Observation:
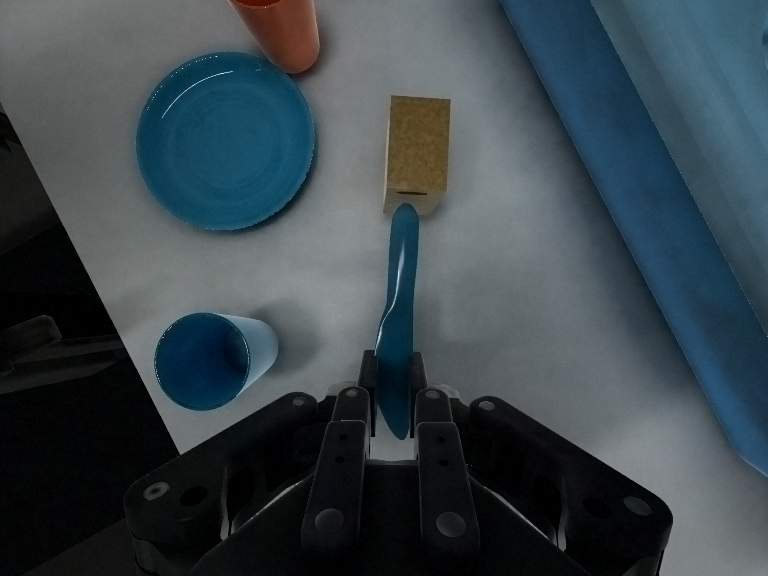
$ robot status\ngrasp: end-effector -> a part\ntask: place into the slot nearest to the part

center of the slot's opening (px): (412, 193)
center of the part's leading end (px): (406, 203)
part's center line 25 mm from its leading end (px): (403, 257)
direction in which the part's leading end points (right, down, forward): [0.06, -1.00, 0.06]
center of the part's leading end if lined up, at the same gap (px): (411, 201)
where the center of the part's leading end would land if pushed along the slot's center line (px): (406, 196)

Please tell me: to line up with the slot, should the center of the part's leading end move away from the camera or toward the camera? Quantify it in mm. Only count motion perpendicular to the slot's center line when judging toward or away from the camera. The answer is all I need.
toward, 5 mm

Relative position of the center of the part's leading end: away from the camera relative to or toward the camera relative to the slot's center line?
away

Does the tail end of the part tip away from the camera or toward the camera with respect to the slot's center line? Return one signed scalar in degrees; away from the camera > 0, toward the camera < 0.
-1

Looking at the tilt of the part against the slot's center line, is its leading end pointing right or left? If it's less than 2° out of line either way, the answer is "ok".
ok
